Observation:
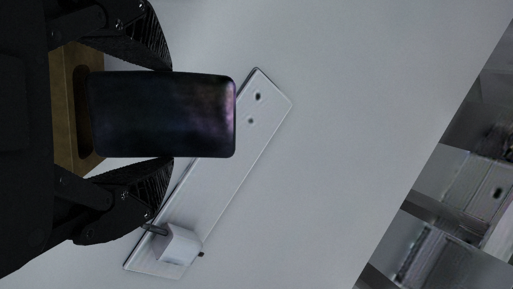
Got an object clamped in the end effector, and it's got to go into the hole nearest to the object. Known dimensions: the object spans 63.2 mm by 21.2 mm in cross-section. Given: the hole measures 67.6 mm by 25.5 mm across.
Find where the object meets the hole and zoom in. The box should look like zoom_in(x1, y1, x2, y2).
zoom_in(0, 0, 250, 250)
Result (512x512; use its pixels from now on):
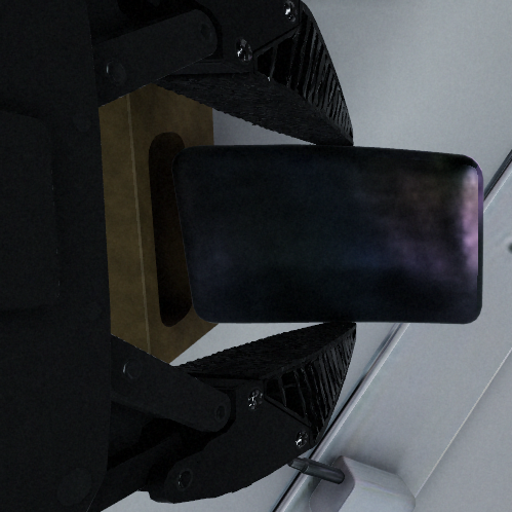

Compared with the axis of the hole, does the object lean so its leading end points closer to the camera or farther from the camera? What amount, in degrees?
4° farther

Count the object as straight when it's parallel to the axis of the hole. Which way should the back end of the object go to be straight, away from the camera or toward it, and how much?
Away from the camera, 4 degrees.

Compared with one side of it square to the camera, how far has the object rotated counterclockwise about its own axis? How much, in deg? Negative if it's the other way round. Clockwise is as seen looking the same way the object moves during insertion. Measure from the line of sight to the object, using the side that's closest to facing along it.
10

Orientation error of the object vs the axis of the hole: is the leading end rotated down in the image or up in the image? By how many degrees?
4° down

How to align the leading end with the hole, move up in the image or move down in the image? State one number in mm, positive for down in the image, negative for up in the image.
0

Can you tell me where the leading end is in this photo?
x=186, y=233

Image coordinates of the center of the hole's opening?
x=173, y=231

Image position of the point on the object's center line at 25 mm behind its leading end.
x=259, y=235

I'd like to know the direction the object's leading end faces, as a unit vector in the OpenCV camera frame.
[-1.00, -0.02, -0.07]

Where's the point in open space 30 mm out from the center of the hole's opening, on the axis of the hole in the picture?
x=263, y=239

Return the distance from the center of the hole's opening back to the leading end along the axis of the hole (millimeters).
5

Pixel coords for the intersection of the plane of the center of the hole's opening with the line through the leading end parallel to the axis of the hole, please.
x=173, y=232
